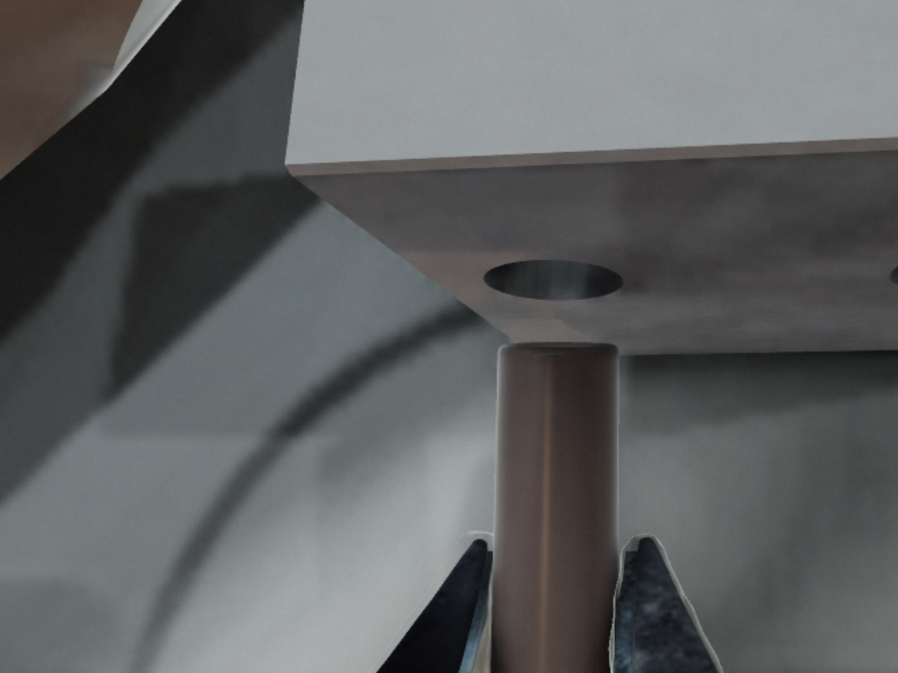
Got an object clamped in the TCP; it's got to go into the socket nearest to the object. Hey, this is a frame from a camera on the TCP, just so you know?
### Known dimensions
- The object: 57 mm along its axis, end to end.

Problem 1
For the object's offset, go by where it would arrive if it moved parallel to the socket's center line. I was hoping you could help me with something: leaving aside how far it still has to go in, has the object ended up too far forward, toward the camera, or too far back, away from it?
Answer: back
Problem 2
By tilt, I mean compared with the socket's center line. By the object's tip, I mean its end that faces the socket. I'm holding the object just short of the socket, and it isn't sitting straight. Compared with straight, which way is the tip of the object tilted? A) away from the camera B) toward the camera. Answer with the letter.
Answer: B
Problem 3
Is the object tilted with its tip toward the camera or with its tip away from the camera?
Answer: It's tilted 10.9° with its tip toward the camera.
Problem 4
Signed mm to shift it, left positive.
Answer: 0.6 mm
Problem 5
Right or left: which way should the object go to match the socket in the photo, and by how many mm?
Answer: Left, 0.6 mm
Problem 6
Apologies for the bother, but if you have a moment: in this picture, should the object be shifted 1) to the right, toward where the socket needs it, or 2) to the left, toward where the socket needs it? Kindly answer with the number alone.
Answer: 2
